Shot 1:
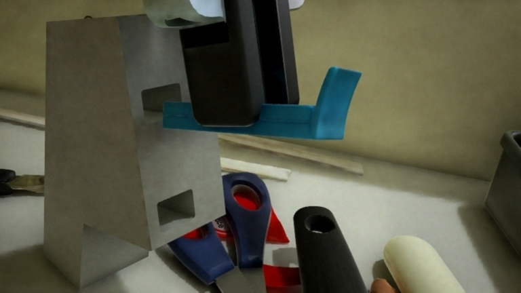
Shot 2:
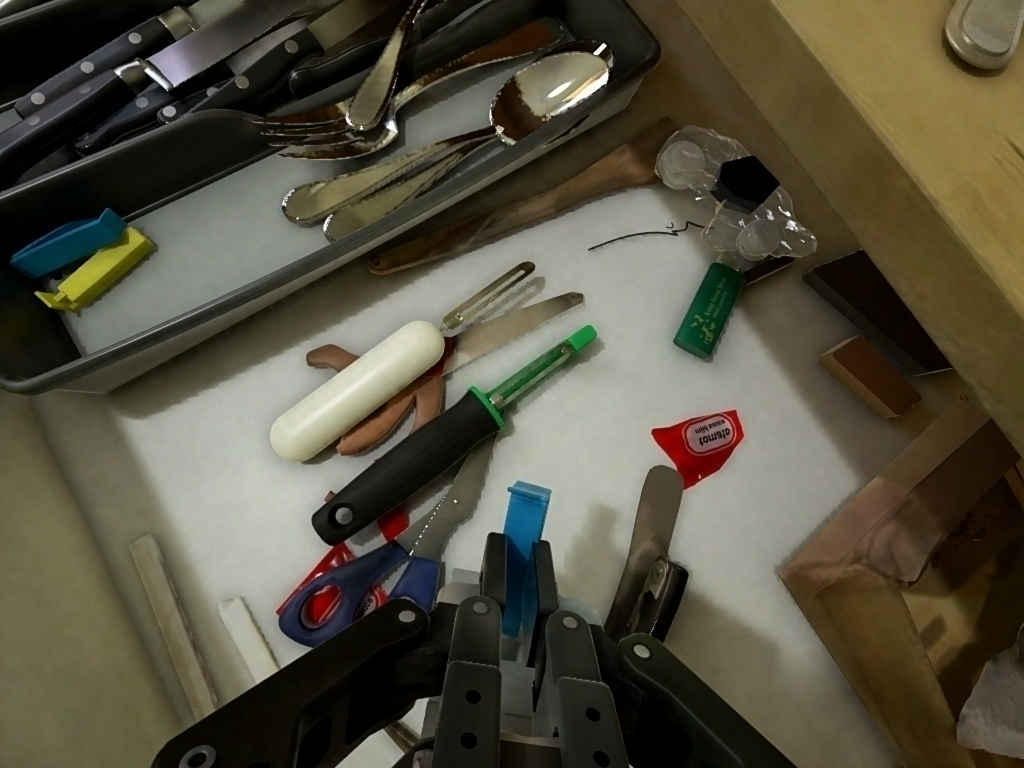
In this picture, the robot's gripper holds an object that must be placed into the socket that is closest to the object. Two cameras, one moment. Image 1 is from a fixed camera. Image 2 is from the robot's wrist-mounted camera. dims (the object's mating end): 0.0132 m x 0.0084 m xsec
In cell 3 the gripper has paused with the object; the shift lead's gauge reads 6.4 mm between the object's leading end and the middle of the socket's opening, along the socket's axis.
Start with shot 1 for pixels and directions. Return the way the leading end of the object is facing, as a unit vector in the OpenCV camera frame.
[-0.76, -0.06, 0.64]
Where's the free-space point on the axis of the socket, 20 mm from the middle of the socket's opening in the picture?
(205, 107)
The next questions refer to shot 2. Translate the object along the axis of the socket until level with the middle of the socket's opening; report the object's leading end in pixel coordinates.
(499, 641)
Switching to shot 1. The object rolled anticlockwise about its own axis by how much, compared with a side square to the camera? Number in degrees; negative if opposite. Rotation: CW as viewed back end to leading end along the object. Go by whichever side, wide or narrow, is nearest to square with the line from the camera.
-0.5
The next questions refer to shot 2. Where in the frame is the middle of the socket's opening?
(500, 648)
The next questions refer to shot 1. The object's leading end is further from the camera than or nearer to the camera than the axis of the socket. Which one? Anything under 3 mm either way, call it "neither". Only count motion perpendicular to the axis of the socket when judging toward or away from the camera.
neither
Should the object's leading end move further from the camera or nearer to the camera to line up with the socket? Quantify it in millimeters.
nearer, 1.4 mm
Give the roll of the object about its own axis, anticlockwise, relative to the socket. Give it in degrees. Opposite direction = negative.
-14.1
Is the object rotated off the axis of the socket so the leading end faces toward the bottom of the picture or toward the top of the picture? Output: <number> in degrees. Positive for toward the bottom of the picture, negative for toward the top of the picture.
3.4
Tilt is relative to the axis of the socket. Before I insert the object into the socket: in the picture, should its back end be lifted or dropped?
Dropped
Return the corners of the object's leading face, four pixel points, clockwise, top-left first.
(162, 101), (194, 103), (193, 128), (161, 128)
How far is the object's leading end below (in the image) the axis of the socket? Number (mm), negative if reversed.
3.4
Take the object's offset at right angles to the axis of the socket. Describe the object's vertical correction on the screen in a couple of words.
Move it up
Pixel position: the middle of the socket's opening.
(162, 103)
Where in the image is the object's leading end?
(178, 115)
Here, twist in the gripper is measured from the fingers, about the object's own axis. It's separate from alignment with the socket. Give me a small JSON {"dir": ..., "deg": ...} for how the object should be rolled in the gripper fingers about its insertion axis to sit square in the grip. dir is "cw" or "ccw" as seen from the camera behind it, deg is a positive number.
{"dir": "ccw", "deg": 14.1}
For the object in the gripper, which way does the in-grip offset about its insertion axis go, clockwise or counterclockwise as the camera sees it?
clockwise
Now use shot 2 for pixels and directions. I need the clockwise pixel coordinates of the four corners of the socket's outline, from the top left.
(480, 634), (521, 641), (522, 662), (479, 655)
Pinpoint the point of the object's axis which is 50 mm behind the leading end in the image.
(528, 506)
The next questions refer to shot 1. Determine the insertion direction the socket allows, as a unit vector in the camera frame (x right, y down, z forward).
[-0.76, -0.12, 0.64]
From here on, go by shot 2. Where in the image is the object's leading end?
(503, 626)
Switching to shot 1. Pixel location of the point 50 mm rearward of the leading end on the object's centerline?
(309, 120)
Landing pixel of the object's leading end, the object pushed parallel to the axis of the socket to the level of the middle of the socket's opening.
(165, 113)
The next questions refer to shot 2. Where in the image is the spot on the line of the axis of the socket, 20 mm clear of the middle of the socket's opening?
(511, 600)
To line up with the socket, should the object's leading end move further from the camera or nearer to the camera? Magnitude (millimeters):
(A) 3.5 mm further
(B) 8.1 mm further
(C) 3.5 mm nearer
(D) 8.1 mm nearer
C
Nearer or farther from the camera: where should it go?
nearer
